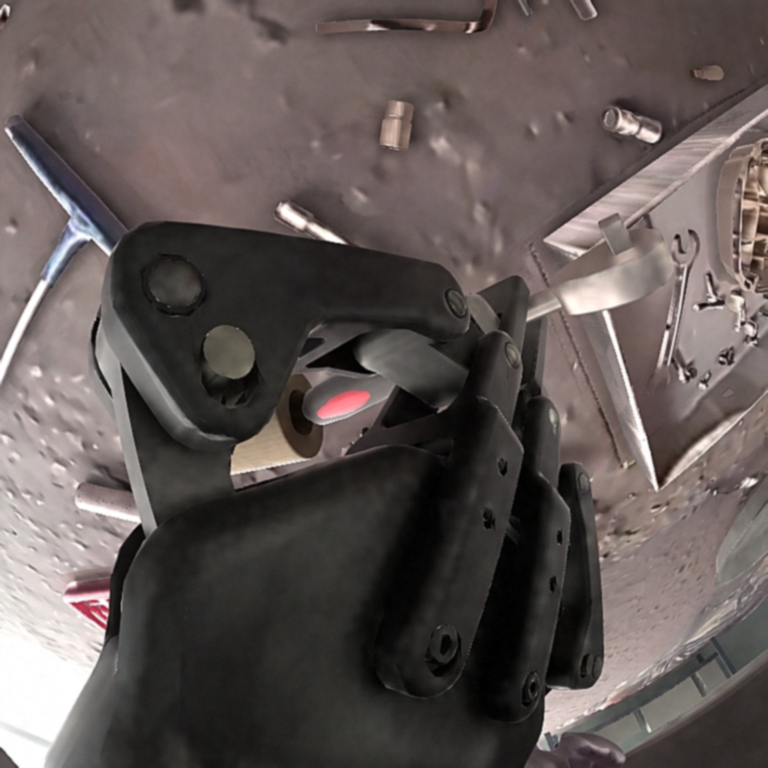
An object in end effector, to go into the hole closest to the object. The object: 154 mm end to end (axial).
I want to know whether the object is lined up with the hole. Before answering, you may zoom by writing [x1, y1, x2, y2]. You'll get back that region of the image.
[270, 310, 450, 490]
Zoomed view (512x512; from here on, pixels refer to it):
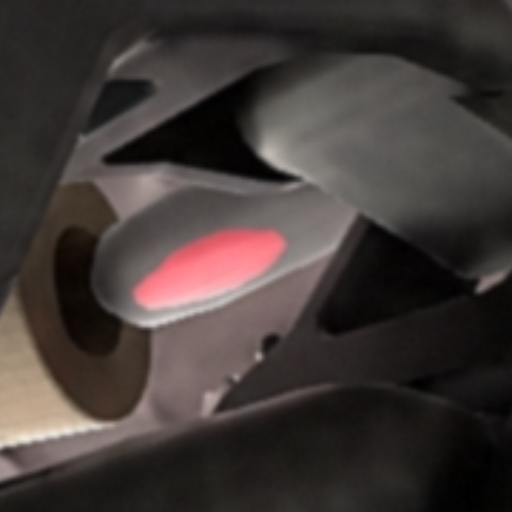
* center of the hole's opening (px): [88, 291]
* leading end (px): [115, 284]
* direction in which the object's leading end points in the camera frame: [-0.68, 0.30, 0.66]
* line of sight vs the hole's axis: 62°
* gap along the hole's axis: 5 mm
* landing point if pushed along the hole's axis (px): [89, 291]

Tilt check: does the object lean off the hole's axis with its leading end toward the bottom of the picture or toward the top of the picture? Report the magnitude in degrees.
6° down

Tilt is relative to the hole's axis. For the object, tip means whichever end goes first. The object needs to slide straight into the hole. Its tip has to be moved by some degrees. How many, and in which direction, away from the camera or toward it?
27 degrees, toward the camera.

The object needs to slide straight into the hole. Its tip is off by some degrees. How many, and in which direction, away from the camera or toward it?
27 degrees, away from the camera.
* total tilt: 27°
